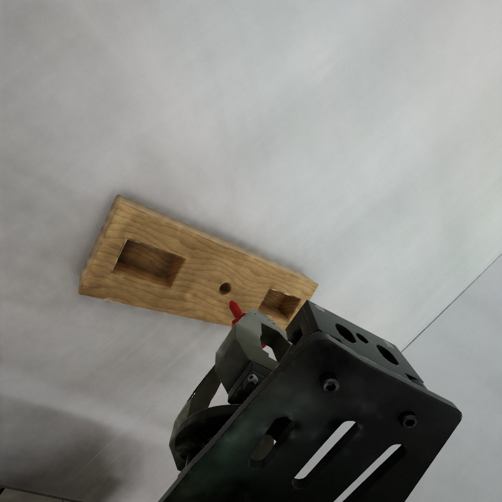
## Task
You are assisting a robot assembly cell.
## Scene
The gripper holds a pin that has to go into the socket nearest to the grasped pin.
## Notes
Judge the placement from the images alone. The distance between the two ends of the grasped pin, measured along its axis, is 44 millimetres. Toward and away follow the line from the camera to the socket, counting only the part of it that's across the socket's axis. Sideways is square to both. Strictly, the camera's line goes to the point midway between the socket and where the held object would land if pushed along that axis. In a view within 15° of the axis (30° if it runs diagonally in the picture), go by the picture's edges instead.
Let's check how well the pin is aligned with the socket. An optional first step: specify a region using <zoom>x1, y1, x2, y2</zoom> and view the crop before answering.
<zoom>180, 260, 280, 360</zoom>
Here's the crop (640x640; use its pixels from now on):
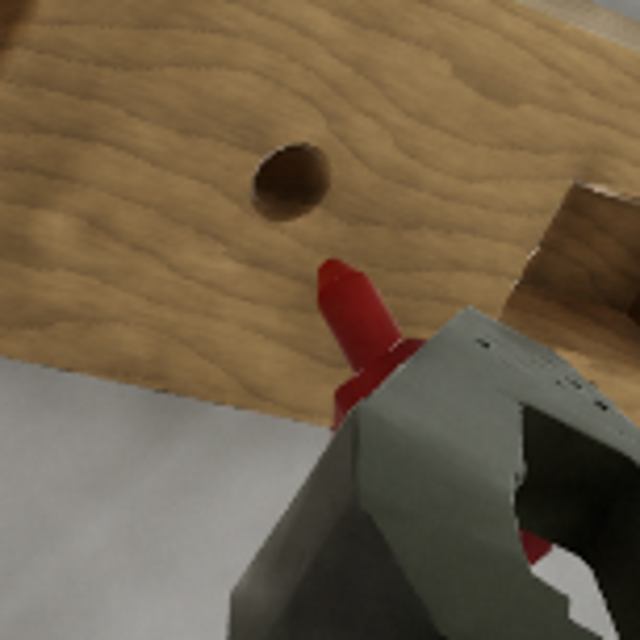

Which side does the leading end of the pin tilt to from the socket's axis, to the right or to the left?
right

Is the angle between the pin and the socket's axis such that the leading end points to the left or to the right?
right

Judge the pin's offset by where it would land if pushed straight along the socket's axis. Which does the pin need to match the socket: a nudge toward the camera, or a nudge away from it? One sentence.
It needs a nudge toward the camera.

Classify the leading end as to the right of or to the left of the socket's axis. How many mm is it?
left, 3 mm

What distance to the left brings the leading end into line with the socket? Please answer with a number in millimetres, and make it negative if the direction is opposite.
-3
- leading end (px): (329, 267)
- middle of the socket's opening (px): (291, 182)
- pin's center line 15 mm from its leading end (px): (377, 352)
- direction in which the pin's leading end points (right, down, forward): [-0.42, -0.50, 0.76]
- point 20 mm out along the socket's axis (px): (356, 264)
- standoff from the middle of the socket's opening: 13 mm
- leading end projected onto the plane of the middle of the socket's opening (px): (288, 213)
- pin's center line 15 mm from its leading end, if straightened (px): (381, 335)
